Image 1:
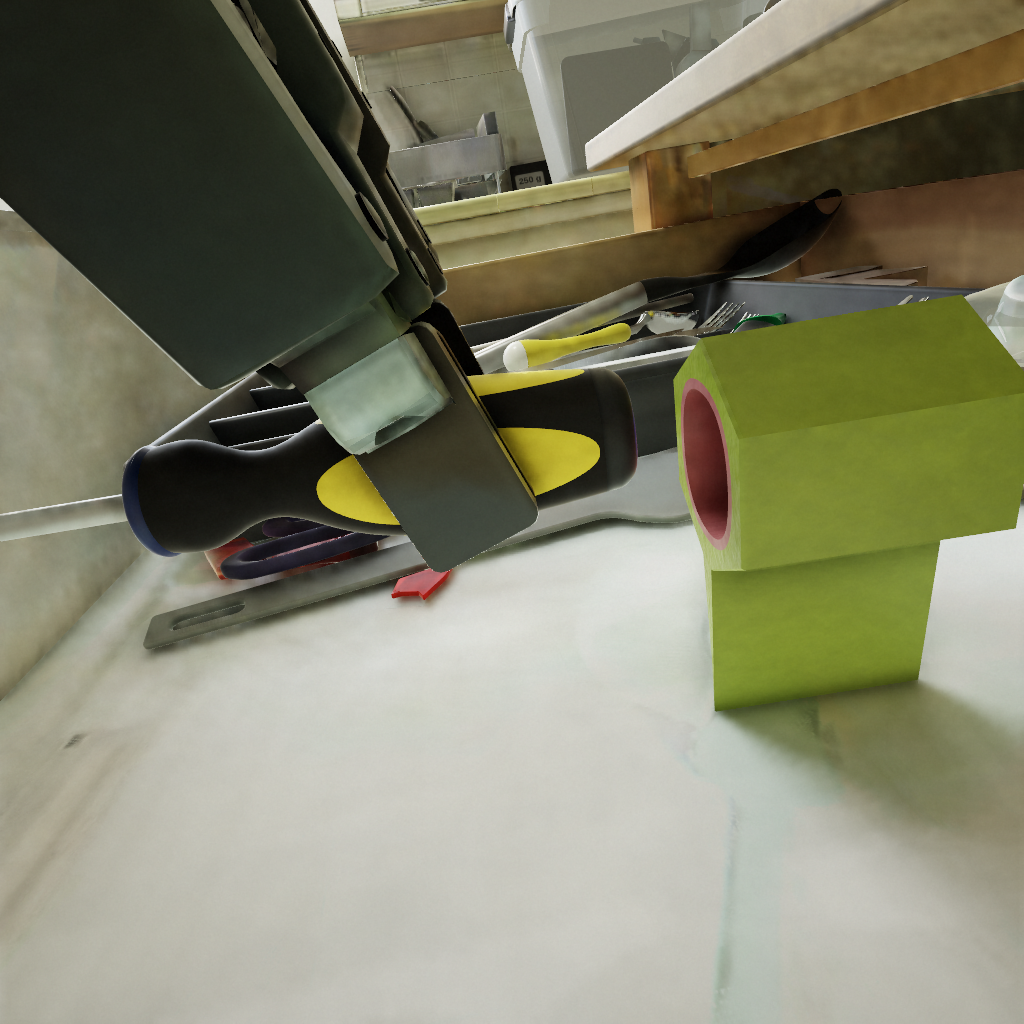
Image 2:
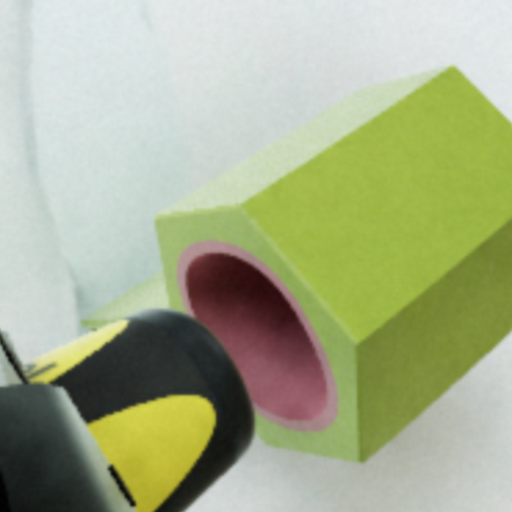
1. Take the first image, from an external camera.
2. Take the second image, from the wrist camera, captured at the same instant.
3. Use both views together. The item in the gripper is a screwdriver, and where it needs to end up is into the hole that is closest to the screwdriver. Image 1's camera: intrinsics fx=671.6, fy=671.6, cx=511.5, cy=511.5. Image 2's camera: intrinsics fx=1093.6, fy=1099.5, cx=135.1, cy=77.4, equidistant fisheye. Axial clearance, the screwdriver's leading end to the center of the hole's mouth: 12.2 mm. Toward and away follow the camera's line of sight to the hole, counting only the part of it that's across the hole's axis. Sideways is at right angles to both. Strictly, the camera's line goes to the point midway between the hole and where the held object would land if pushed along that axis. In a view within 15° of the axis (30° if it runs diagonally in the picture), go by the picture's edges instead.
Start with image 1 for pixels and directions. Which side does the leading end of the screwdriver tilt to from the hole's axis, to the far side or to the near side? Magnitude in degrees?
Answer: Near side, 1°
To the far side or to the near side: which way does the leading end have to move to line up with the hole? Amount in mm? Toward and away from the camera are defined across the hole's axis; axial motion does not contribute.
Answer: 0 mm
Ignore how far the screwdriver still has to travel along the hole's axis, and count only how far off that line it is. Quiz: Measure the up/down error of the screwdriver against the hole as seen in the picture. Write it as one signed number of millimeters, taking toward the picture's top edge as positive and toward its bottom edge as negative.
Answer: +10 mm
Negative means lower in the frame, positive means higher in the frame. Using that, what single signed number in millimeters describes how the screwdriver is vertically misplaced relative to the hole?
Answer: +10 mm
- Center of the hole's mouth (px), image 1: (703, 464)
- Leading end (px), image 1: (633, 424)
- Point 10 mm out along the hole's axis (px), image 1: (652, 472)
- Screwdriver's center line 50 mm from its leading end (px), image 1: (378, 466)
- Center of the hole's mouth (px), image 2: (253, 338)
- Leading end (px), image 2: (213, 367)
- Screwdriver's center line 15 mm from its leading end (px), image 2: (123, 427)
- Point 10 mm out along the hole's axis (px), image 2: (201, 375)
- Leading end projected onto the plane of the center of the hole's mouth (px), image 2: (279, 319)
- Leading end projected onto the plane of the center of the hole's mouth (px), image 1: (696, 413)
